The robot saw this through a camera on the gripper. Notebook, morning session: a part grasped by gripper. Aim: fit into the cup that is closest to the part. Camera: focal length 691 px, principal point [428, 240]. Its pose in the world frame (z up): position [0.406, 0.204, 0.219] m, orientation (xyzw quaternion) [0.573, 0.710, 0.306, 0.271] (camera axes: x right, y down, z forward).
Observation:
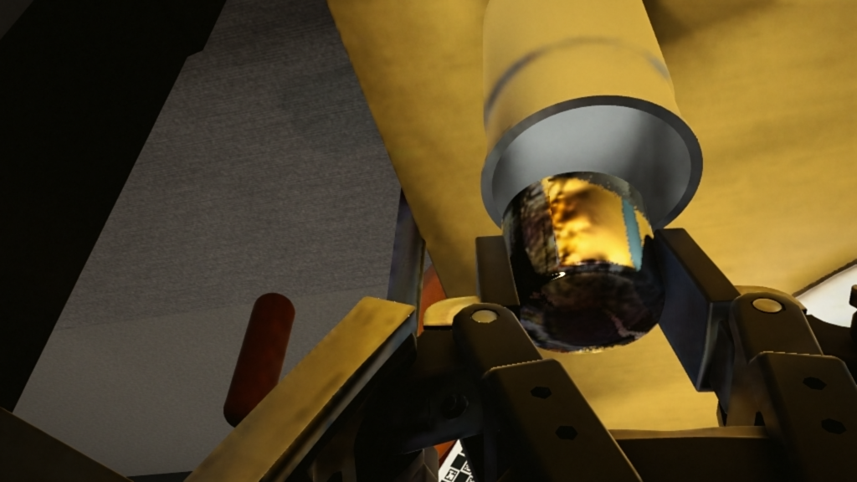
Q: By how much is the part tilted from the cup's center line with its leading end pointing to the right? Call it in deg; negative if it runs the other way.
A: 1
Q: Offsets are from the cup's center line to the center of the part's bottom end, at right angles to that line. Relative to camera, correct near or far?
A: Near
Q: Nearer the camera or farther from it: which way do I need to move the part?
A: Nearer the camera.
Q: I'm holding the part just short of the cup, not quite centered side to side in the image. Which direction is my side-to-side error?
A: Leftward.
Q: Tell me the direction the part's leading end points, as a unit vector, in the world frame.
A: [-0.03, 0.00, -1.00]
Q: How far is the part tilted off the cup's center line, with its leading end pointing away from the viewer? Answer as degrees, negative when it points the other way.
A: -1
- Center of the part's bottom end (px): [572, 220]
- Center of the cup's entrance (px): [588, 181]
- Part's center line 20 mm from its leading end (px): [580, 280]
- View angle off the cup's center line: 44 degrees
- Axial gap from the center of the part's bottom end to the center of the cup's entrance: 9.4 mm
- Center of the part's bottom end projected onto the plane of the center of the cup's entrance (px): [569, 195]
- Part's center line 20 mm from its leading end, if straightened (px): [581, 279]
